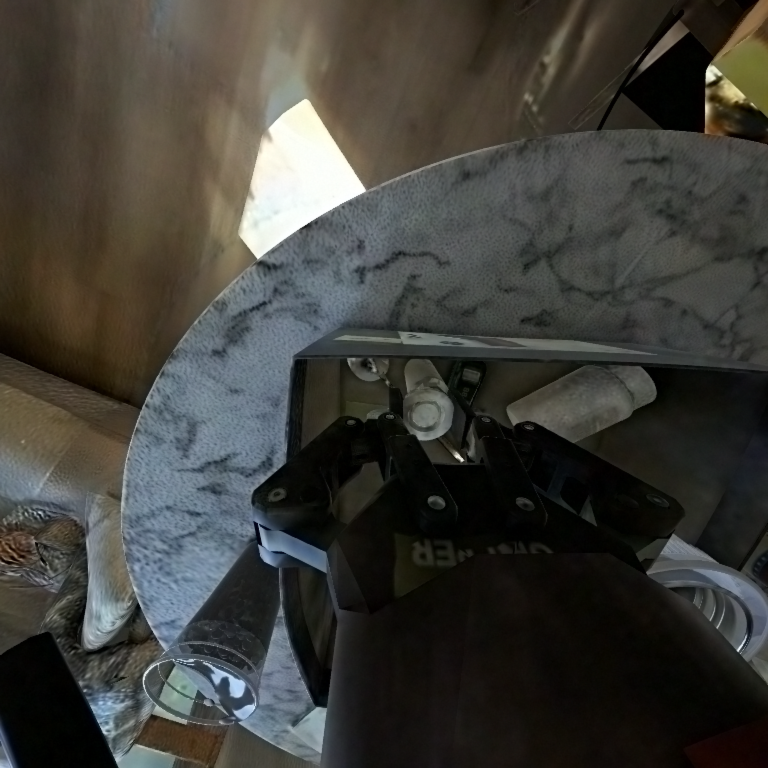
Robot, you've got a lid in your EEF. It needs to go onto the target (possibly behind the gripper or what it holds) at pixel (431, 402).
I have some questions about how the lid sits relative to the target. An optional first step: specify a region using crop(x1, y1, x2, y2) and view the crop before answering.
crop(370, 340, 470, 440)
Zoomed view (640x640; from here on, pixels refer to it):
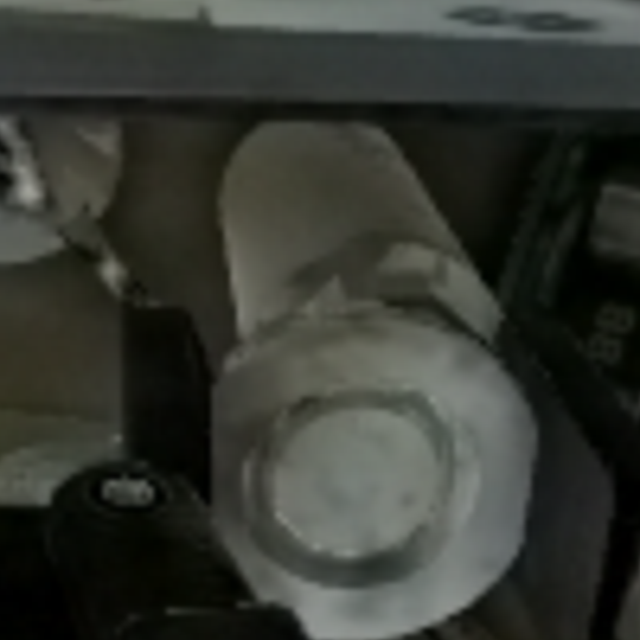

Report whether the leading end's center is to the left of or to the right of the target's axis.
Left

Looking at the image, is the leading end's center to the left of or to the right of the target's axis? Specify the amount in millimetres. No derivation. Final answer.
Left, 6 mm
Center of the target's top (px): (391, 398)
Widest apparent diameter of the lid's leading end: 282 px
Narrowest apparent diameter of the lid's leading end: 247 px
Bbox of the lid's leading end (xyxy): [199, 299, 479, 548]
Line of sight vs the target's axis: 23°
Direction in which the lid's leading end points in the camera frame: [-0.01, -0.38, 0.93]
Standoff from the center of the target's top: 2 mm
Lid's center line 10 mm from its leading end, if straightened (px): (350, 468)
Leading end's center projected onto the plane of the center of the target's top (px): (336, 421)
